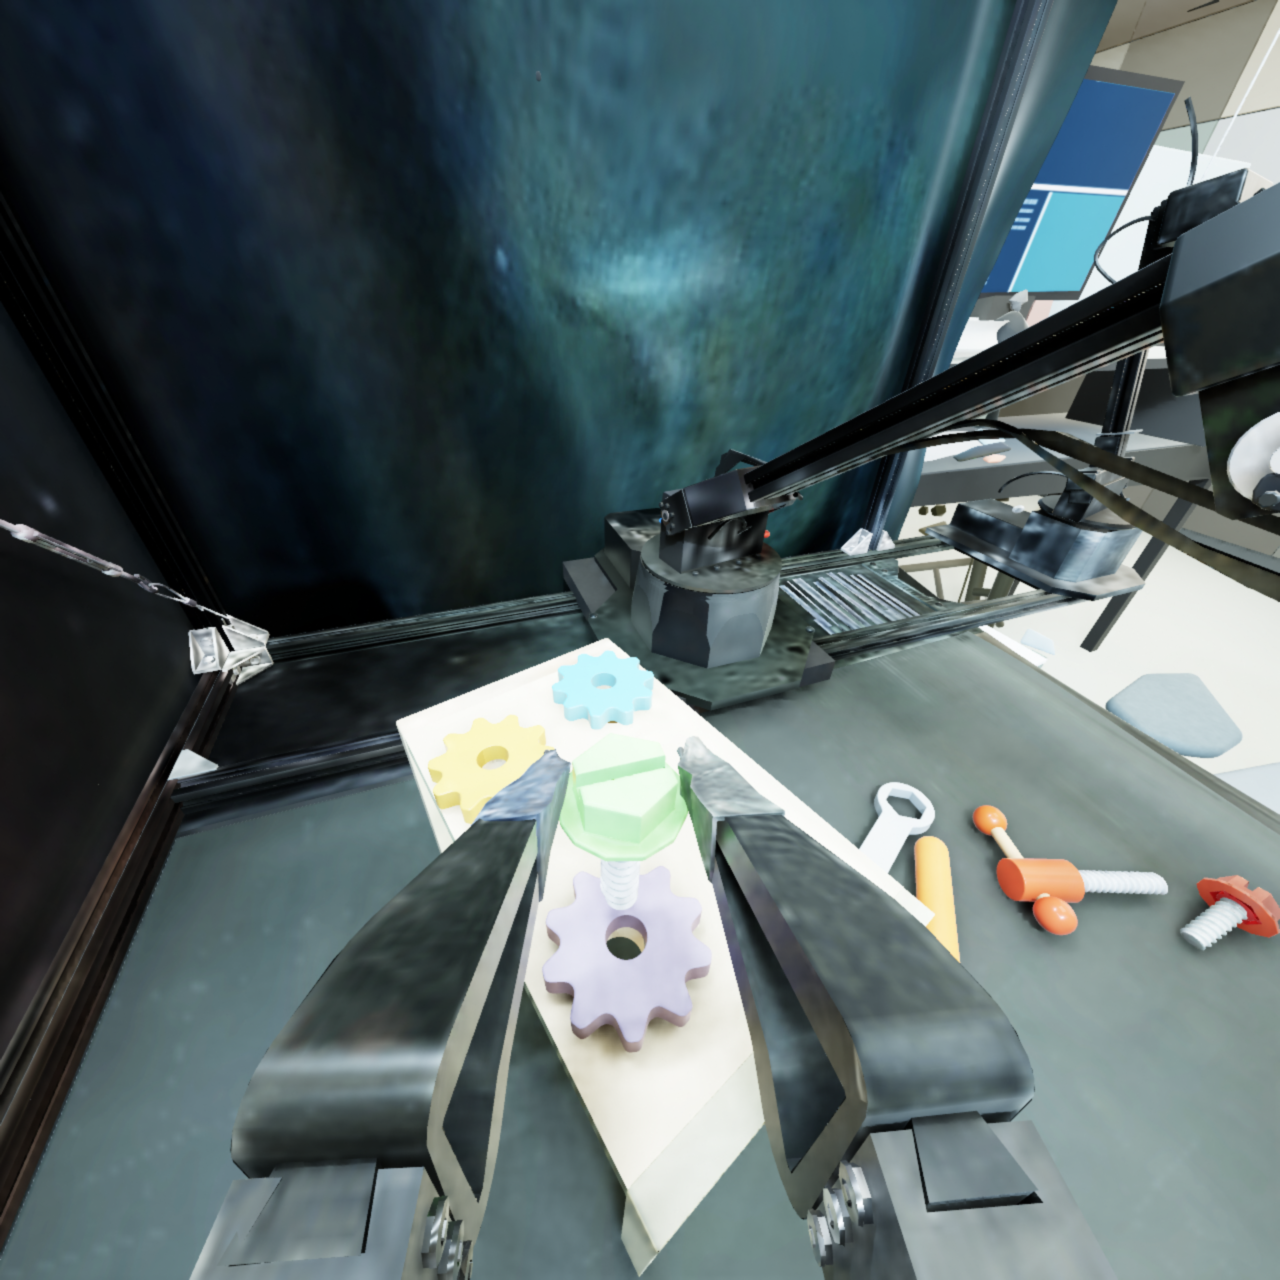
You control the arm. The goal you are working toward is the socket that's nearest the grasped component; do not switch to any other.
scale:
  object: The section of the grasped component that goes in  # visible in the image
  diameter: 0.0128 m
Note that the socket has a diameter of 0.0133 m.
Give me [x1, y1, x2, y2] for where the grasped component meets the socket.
[540, 800, 730, 990]
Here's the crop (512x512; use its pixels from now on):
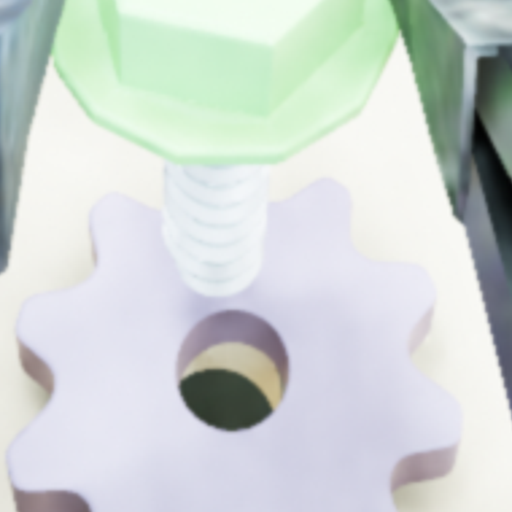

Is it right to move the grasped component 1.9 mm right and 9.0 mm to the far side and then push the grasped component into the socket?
Not yet. That move goes the wrong way. Move the grasped component 1.9 mm right and 9.0 mm to the near side. Then guide it straight in.

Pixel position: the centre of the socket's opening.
[232, 367]

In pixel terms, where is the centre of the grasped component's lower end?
[217, 251]

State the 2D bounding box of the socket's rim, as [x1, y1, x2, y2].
[176, 309, 289, 430]

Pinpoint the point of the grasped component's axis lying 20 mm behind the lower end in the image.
[222, 158]

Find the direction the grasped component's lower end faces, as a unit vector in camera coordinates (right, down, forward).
[-0.05, 0.81, 0.58]

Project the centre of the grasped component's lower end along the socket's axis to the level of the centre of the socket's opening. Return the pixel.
[217, 290]

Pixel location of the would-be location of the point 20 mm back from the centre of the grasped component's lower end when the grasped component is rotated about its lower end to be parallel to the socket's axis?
[218, 157]

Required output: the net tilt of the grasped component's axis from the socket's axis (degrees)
1
